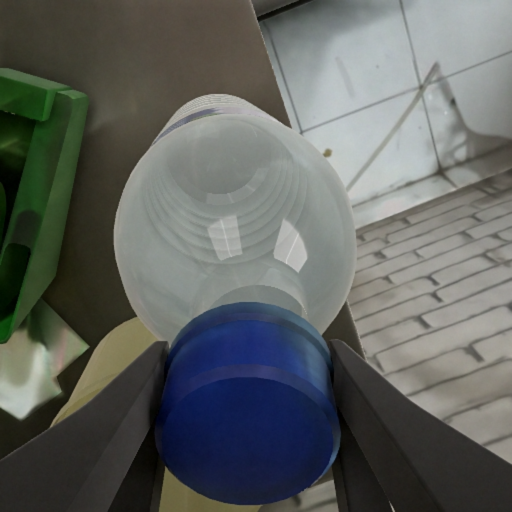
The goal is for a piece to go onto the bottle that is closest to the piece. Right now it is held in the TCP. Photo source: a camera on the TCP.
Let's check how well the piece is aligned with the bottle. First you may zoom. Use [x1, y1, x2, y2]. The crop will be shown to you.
[110, 252, 370, 512]
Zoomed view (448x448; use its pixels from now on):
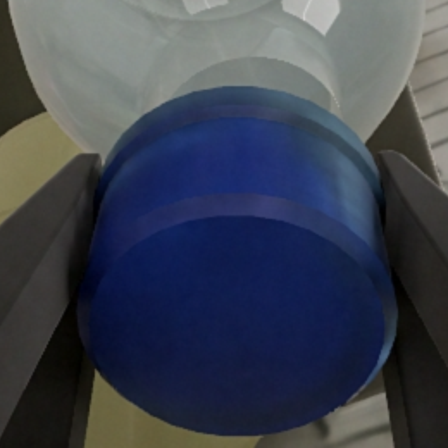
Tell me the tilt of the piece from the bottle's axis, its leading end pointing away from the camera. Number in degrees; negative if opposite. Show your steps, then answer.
If it were straight, the piece would be seen about 32° from end-on
It's seen about 38° from end-on
Its rear end leans 38 - 32 = 6° farther from the camera, so its leading end points closer to the camera
=> -6
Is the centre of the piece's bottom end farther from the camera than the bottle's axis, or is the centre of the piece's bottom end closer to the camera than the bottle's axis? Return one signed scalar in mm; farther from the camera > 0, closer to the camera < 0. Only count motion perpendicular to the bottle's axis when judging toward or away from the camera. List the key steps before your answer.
Leading end at (240, 210), bottle at (250, 147)
Gap along the axis ≈ 11.1 mm
Pushed straight on, it lands at (233, 165)
Its miss has a component of 15.5 px farther from the camera
Scale that way ≈ 6.61 px/mm
Offset = 15.5 / 6.61 = 2.3 mm
=> +2.3
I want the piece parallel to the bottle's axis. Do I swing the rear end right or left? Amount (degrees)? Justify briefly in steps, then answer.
Leading end at (240, 210)
20 mm back along its center line: (236, 333)
If it were straight, that would be at (256, 316)
The difference has a component of 22.4 px left
At about 9.78 px/mm, that's 22.4 / 9.78 = 2.3 mm
Its rear end leans asin(2.3 / 20) = 7° that way, so its leading end points right
=> 7 degrees right
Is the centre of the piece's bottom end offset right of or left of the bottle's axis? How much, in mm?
2.7 mm left
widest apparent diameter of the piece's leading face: 287 px
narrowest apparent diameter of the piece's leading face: 231 px
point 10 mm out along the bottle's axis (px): (258, 185)
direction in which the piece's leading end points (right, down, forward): [0.01, -0.43, 0.90]
